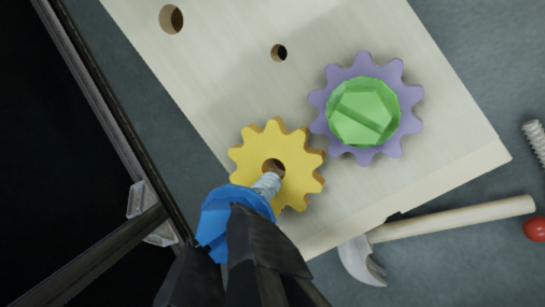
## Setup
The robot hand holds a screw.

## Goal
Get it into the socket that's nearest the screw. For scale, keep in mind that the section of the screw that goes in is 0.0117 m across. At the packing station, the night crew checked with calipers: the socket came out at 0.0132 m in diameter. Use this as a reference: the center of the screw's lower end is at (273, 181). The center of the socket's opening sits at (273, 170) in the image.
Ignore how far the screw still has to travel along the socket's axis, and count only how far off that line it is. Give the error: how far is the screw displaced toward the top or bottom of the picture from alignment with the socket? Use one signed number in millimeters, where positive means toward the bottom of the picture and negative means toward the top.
+5.0 mm

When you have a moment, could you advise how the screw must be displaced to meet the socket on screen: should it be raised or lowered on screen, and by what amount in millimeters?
Raised, 5.0 mm

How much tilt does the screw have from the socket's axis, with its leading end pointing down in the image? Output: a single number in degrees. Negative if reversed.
-1

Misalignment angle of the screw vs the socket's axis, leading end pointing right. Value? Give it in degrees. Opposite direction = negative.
0
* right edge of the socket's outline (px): (285, 171)
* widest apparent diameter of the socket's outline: 25 px
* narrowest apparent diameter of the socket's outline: 22 px
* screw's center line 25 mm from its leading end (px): (256, 201)
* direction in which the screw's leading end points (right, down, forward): [0.31, -0.31, 0.90]
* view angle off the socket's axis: 28 degrees
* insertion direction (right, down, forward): [0.31, -0.30, 0.90]
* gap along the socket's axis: 2.7 mm
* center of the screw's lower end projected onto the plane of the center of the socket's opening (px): (274, 179)
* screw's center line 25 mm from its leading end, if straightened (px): (256, 201)
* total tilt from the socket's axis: 1 degree
